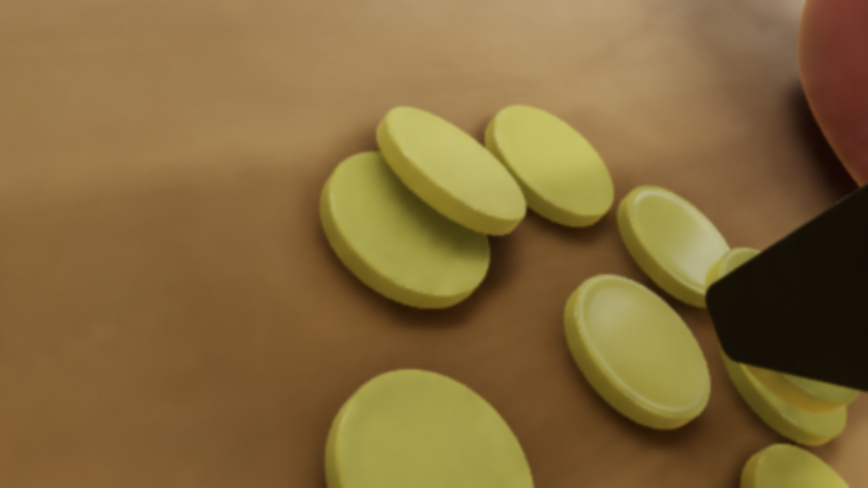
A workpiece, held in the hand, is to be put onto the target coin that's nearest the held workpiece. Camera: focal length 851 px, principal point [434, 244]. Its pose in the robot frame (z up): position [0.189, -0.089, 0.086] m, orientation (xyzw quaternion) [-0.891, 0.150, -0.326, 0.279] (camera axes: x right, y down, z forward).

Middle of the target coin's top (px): [645, 342]
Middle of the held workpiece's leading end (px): [774, 333]
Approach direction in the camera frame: [-0.50, 0.59, 0.63]
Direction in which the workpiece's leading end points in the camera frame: [-0.49, 0.60, 0.63]
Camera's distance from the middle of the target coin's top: 14.8 cm
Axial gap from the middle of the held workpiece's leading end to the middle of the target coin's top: 17 mm
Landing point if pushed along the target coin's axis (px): [700, 385]
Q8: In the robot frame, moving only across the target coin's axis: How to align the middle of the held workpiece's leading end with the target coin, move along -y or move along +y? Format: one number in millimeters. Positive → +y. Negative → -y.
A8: 10
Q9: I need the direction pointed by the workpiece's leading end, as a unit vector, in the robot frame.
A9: [0.00, -0.01, -1.00]
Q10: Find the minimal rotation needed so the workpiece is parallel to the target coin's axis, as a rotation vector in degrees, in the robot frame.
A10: [0, 0, 0]
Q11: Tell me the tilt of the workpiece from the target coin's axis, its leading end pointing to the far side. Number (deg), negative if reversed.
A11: 0
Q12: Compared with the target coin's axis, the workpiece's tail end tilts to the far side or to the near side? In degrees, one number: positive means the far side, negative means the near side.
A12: 0
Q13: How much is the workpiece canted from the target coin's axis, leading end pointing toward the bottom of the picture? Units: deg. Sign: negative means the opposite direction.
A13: 0
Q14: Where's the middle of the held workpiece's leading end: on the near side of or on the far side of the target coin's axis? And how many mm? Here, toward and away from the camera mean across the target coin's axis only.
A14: Far side, 5 mm
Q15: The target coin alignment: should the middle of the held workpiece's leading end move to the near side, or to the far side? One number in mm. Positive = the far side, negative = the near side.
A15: -5
